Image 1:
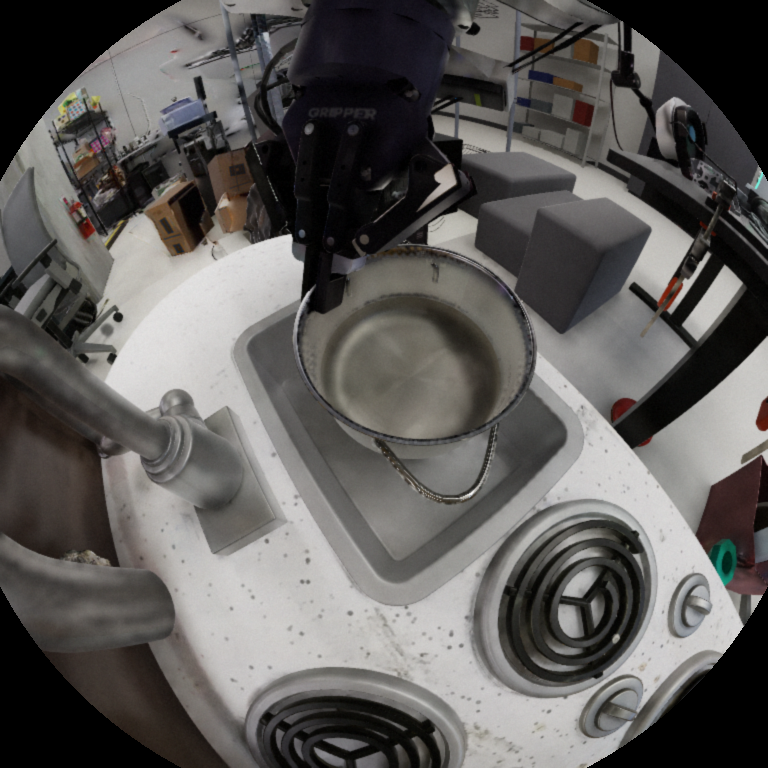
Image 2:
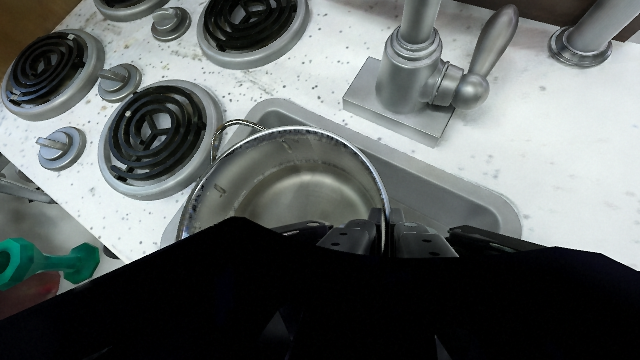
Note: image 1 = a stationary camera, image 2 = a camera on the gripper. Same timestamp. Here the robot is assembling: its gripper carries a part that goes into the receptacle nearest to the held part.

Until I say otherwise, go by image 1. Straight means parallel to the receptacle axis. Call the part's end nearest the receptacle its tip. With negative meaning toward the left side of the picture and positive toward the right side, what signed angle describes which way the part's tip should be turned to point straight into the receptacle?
+2°
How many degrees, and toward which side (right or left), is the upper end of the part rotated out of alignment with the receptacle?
2° to the right
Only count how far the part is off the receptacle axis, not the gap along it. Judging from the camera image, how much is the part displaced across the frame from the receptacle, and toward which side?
14.3 mm toward the right
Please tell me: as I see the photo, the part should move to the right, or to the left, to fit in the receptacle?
To the left
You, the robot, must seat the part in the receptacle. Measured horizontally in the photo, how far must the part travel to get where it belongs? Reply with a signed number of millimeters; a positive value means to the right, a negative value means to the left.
-14.3 mm
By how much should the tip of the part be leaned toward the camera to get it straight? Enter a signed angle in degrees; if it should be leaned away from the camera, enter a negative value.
6°
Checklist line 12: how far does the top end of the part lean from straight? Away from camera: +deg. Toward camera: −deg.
-6°
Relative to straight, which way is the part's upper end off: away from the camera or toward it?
Its upper end is off toward the camera.
